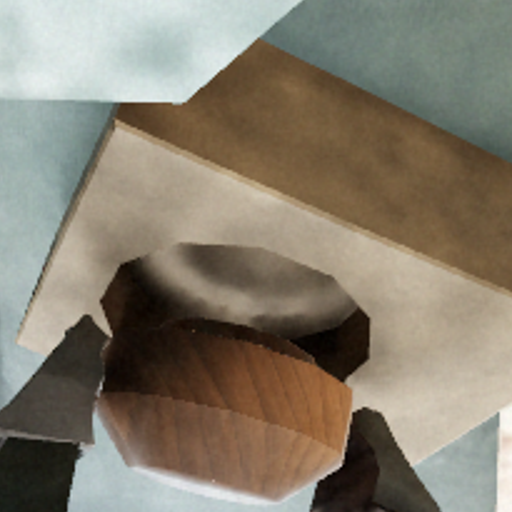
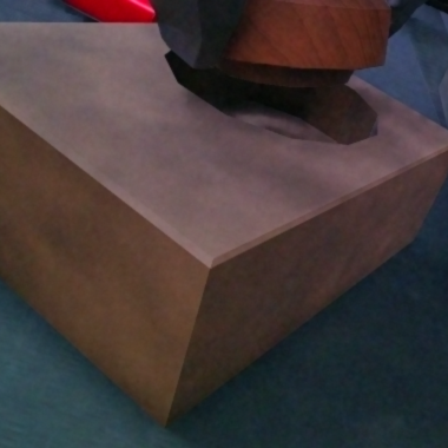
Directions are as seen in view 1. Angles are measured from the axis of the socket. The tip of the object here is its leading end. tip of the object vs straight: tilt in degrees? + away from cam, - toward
-15.4°
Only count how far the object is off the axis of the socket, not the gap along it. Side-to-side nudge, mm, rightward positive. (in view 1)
-0.8 mm
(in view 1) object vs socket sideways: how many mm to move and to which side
0.8 mm, left
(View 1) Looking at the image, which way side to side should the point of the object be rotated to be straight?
Left
